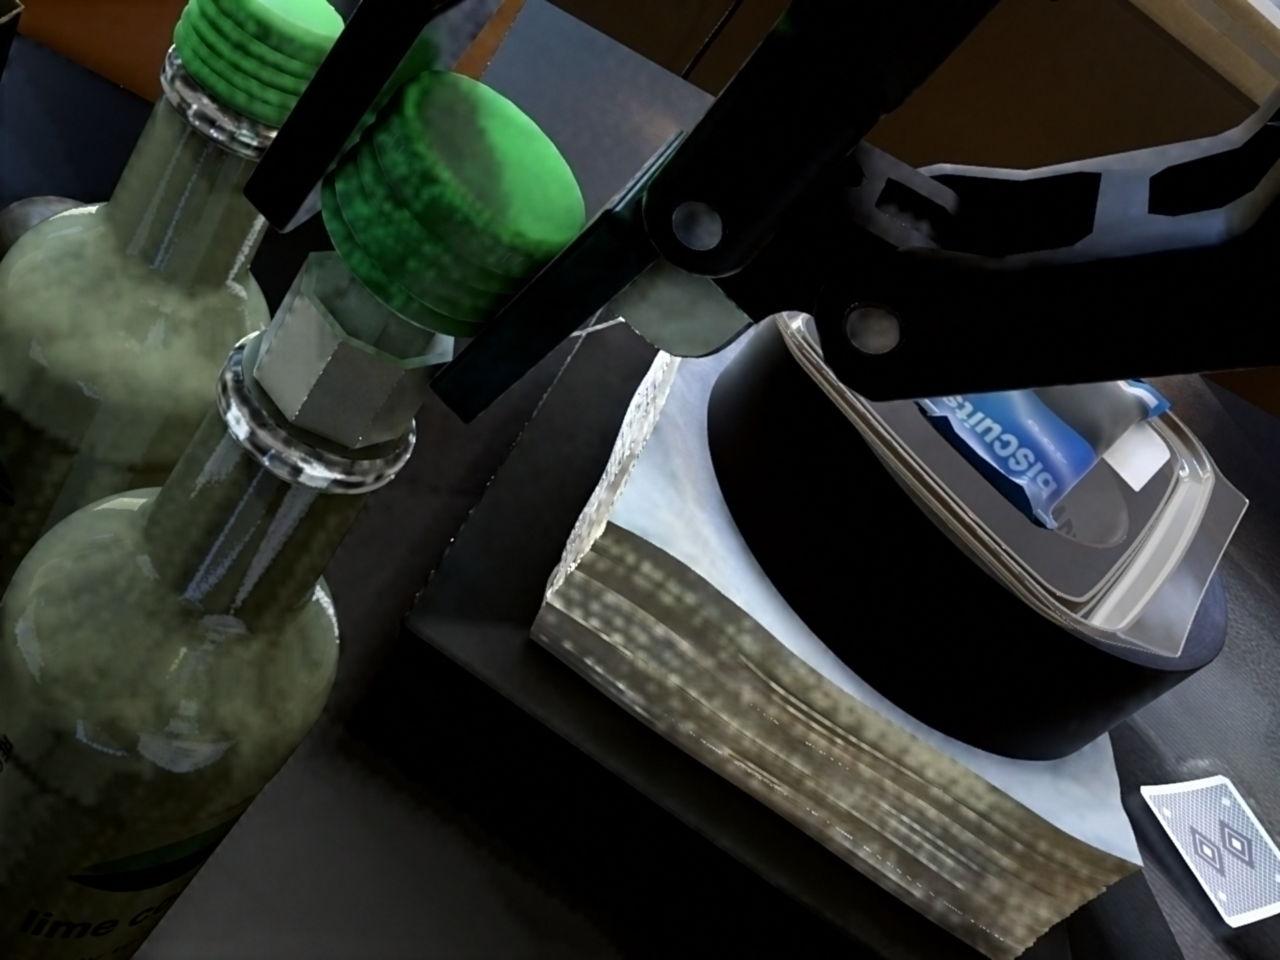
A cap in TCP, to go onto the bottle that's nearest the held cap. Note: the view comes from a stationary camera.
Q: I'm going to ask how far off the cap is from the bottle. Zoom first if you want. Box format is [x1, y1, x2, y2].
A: [210, 40, 600, 430]
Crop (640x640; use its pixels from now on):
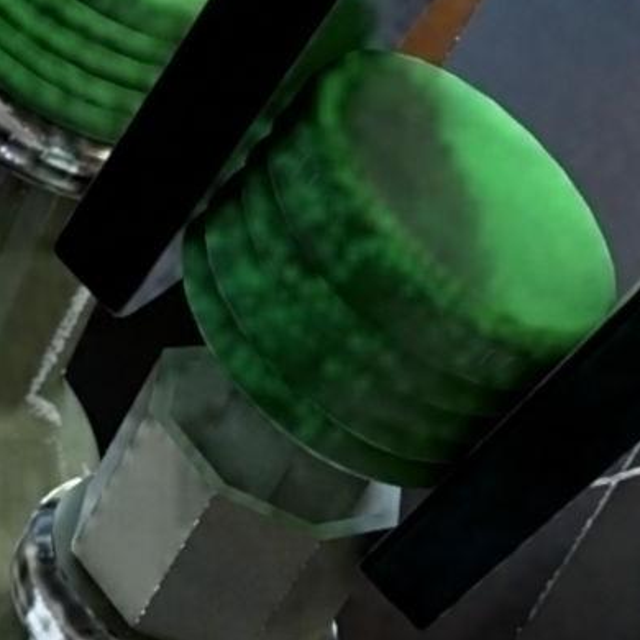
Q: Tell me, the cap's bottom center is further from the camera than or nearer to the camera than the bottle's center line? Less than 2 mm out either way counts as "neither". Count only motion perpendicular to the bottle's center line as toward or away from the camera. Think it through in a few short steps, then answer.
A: Bottom at (332, 351), bottle at (280, 437)
Gap along the axis ≈ 8.3 mm
Pushed straight on, it lands at (280, 436)
Its miss has a component of 0.8 px further from the camera
Scale that way ≈ 7.47 px/mm
Offset = 0.8 / 7.47 = 0.1 mm
=> neither
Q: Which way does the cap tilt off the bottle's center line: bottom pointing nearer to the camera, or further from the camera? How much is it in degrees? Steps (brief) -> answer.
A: If it were straight, the cap would be seen about 60° from end-on
It's seen about 56° from end-on
Its top leans 60 - 56 = 4° nearer to the camera, so its bottom points further from the camera
=> Further, 4°
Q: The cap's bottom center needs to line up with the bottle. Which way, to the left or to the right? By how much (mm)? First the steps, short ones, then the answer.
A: Bottom at (332, 351), bottle at (280, 437)
Gap along the axis ≈ 8.3 mm
Pushed straight on, it lands at (280, 436)
Its miss has a component of 0.9 px to the left
Scale that way ≈ 14.27 px/mm
Offset = 0.9 / 14.27 = 0.1 mm
=> Right, 0.1 mm
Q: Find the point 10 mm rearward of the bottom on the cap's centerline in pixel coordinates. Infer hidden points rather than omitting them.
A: (415, 260)
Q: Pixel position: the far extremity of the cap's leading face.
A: (383, 271)
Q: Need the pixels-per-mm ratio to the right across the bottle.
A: 14.3
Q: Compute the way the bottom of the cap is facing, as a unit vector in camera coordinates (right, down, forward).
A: [-0.67, 0.51, 0.54]
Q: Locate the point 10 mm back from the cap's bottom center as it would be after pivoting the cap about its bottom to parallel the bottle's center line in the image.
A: (399, 242)
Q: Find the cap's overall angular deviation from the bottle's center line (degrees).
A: 10°
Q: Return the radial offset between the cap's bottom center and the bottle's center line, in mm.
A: 0.1 mm
